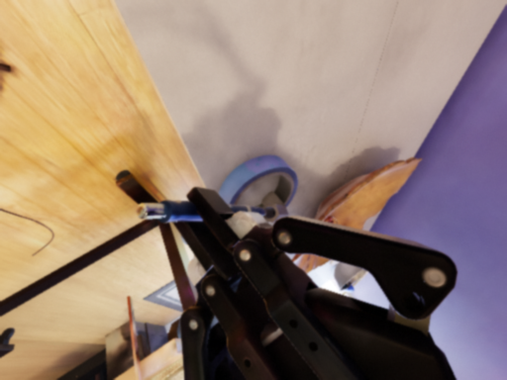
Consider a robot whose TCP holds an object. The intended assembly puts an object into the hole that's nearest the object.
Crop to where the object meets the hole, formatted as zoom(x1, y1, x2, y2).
zoom(220, 150, 320, 250)
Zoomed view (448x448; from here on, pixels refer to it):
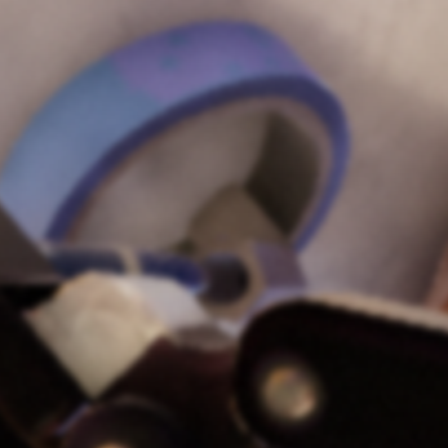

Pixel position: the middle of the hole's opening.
(222, 278)

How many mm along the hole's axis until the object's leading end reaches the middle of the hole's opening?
Hard to tell at this size: probably 0 to 18 mm. A closer look would settle it.

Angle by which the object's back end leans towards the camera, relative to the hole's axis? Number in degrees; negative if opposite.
0

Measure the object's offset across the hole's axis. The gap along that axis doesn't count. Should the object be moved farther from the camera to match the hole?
No

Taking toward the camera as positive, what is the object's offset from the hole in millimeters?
-1.7 mm

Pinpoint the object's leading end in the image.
(205, 278)

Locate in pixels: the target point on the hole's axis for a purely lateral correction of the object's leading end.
(212, 278)

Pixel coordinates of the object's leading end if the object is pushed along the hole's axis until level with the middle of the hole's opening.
(215, 278)

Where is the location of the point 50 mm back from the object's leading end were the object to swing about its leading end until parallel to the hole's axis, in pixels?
(112, 276)

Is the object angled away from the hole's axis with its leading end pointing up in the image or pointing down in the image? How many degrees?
0°
